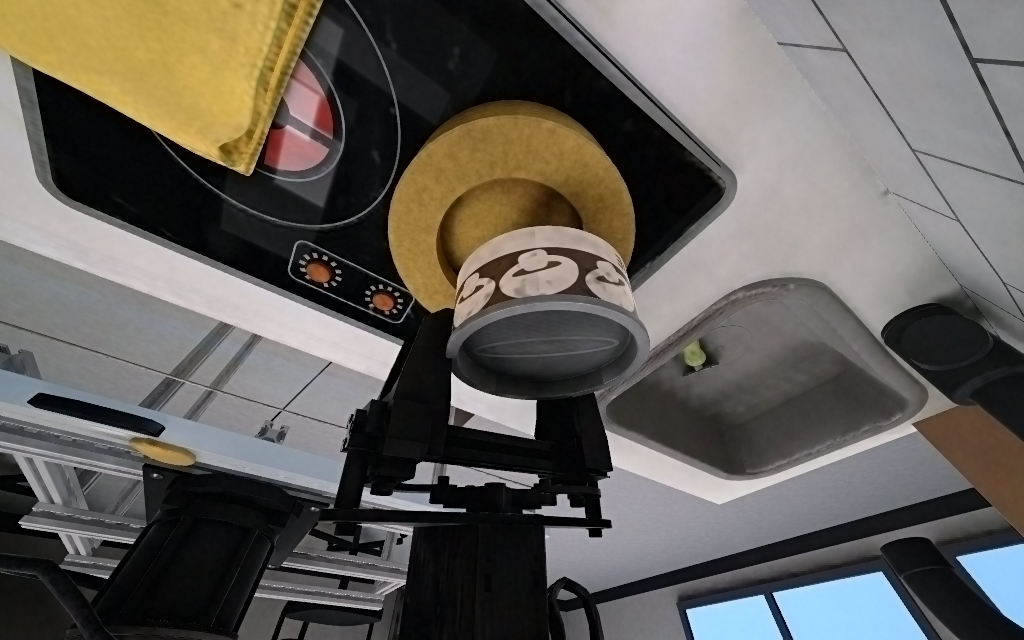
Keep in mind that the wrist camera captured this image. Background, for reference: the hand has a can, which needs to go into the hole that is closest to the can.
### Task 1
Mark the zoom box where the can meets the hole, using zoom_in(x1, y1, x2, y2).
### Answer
zoom_in(320, 50, 670, 400)
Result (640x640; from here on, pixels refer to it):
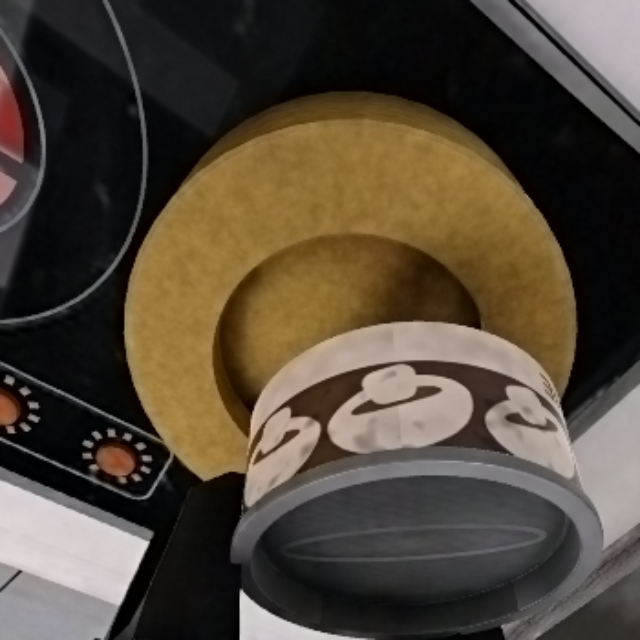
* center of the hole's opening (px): (350, 373)
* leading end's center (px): (403, 441)
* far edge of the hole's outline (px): (358, 478)
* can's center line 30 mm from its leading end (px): (413, 568)
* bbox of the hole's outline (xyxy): [212, 233, 487, 478]
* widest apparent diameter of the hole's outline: 276 px
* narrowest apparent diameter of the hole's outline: 244 px
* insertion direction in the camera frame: [0.00, -0.66, 0.76]
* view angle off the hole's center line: 30°
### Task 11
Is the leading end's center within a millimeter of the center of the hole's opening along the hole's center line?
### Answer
no
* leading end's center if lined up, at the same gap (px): (350, 434)
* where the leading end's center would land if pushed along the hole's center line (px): (396, 379)
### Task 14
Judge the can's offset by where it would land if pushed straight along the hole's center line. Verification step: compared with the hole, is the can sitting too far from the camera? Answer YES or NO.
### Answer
YES
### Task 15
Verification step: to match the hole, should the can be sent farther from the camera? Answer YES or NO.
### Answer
NO
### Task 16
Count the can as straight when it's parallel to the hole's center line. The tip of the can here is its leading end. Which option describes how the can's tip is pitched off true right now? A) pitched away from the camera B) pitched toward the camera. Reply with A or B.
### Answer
B
